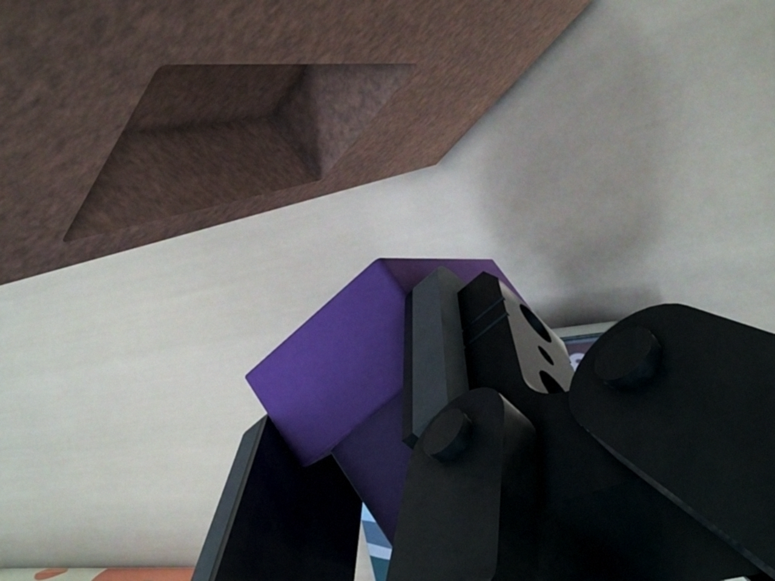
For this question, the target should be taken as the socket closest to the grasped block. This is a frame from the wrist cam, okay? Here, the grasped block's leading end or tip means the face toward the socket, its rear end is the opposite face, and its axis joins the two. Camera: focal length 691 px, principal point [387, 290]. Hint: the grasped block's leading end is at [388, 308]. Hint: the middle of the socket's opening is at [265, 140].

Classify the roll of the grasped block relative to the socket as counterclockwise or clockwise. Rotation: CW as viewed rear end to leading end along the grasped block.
clockwise

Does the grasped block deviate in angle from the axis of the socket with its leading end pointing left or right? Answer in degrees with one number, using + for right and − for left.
+3.2

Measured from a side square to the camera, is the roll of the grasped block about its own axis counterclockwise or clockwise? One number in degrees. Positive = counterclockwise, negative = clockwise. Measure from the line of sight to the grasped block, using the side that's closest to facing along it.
+22.0

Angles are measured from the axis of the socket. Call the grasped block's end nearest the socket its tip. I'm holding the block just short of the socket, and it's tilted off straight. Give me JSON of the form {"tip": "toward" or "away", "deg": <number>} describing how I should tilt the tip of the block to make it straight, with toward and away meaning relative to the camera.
{"tip": "toward", "deg": 6.0}

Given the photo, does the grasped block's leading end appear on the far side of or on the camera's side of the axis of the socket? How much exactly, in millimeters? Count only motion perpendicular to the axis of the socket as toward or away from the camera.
far side, 28 mm

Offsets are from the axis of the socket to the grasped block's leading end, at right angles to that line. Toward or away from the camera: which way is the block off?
Away from the camera
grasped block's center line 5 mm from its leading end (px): [402, 328]
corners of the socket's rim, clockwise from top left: [159, 64], [418, 63], [321, 179], [60, 243]
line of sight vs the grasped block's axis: 78.1°
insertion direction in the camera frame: [-0.62, -0.77, 0.12]
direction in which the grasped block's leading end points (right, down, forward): [-0.57, -0.79, 0.23]
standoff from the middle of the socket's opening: 31 mm
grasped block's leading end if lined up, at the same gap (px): [385, 287]
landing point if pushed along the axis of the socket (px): [291, 188]
